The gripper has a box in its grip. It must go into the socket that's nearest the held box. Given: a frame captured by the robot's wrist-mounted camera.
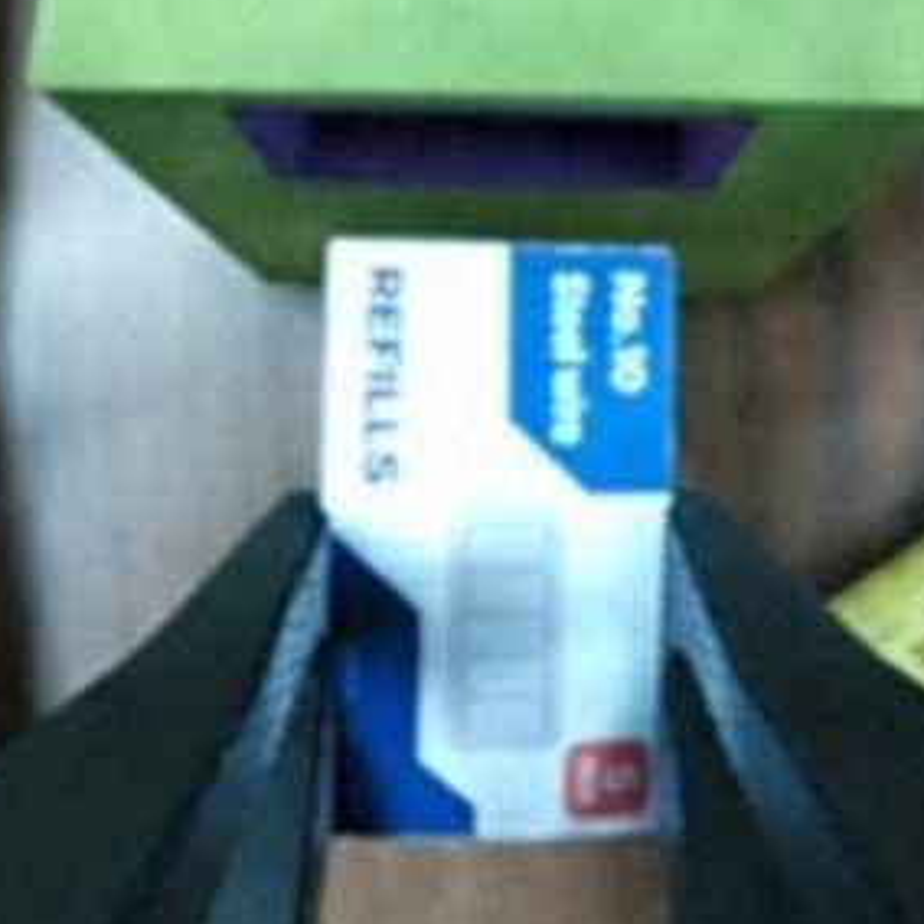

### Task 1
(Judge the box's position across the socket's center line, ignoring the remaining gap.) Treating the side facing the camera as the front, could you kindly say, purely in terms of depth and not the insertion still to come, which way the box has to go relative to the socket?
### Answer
Toward the front

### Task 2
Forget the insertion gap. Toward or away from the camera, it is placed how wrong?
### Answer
Too far away from the camera

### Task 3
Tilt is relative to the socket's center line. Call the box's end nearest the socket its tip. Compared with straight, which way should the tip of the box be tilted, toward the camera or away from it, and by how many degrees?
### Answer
Away from the camera, 3°
